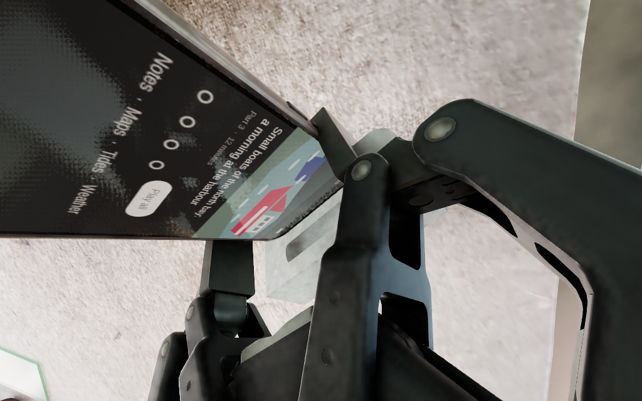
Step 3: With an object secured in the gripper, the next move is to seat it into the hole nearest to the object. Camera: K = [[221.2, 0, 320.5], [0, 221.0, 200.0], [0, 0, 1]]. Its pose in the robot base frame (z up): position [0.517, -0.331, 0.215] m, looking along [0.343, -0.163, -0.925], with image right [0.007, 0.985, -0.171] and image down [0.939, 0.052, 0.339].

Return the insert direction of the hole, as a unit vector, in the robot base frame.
[0.62, 0.59, -0.52]
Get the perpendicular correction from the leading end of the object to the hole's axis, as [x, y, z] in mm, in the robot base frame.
[6.2, -4.7, 2.0]
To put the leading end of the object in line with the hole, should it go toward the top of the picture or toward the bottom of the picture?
Down
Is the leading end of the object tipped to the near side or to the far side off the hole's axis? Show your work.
If it were straight, the object would be seen about 54° from end-on
It's seen about 35° from end-on
Its back end leans 54 - 35 = 19° to the near side, so its leading end points to the far side
Answer: Far side
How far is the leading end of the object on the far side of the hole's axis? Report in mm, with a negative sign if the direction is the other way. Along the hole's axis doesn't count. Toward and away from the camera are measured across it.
-1.8
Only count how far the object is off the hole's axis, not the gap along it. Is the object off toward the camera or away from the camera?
toward the camera
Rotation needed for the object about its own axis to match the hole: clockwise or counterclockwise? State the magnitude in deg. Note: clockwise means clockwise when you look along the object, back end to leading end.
0°
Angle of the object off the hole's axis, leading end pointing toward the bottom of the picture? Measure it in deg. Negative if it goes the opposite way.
-10
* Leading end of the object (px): (314, 203)
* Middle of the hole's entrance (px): (325, 223)
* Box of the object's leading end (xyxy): [278, 163, 358, 237]
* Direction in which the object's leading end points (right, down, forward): [0.53, 0.16, 0.83]
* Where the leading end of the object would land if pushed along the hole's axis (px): (332, 214)
